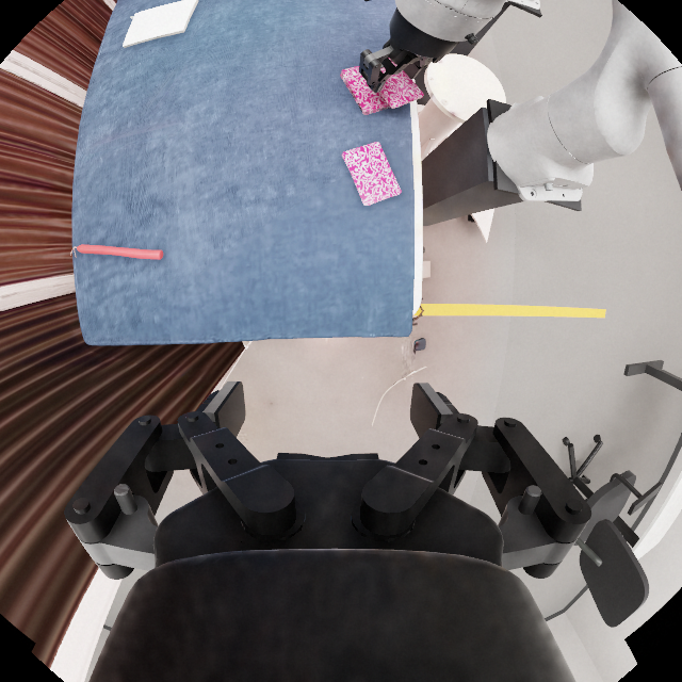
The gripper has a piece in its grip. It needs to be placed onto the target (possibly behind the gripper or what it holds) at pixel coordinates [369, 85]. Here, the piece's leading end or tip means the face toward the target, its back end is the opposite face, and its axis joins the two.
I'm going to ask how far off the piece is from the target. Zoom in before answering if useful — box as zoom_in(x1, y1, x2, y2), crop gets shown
zoom_in(300, 20, 460, 180)
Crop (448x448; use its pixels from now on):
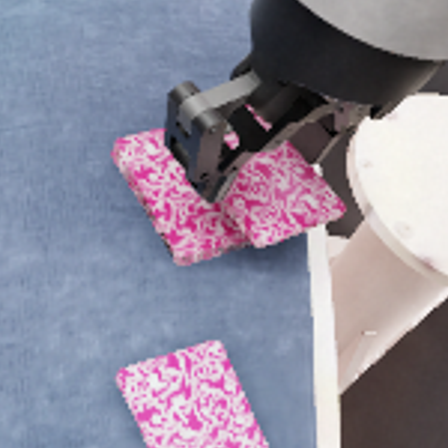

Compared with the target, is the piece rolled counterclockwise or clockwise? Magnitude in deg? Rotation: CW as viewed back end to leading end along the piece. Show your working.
Across its leading end, its midline runs from (204, 117) to (303, 232)
Matched to the target, that would run from (218, 114) to (289, 236)
So it's rolled about 11° counterclockwise
=> Counterclockwise, 11°

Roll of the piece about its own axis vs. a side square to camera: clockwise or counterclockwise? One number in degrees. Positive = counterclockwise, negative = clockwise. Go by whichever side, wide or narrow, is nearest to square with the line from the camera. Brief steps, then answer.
Across its leading end, its midline runs from (204, 117) to (303, 232)
Square to the camera, that would run from (173, 141) to (331, 206)
So it's rolled about 35° clockwise
=> -35

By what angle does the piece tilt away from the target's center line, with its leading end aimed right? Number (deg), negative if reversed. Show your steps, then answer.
Leading end at (253, 172)
10 mm back along its center line: (258, 162)
If it were straight, that would be at (257, 162)
The difference has a component of 0.6 px right
At about 1.98 px/mm, that's 0.6 / 1.98 = 0.3 mm
Its back end leans asin(0.3 / 10) = 2° that way, so its leading end points left
=> -2

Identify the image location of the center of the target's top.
(194, 183)

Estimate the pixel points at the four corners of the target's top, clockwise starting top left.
(112, 139), (209, 116), (276, 233), (177, 258)

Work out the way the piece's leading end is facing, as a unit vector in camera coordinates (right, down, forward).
[-0.10, -0.23, 0.97]

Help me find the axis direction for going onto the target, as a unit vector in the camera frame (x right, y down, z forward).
[-0.06, -0.26, 0.96]

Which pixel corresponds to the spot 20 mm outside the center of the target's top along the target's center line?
(199, 164)

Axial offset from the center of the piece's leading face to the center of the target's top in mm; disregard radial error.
Can't tell exactly from this far: probably 10 to 62 mm. A closer look would settle it.

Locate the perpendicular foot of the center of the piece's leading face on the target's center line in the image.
(200, 161)

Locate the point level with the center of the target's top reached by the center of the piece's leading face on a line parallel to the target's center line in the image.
(244, 193)
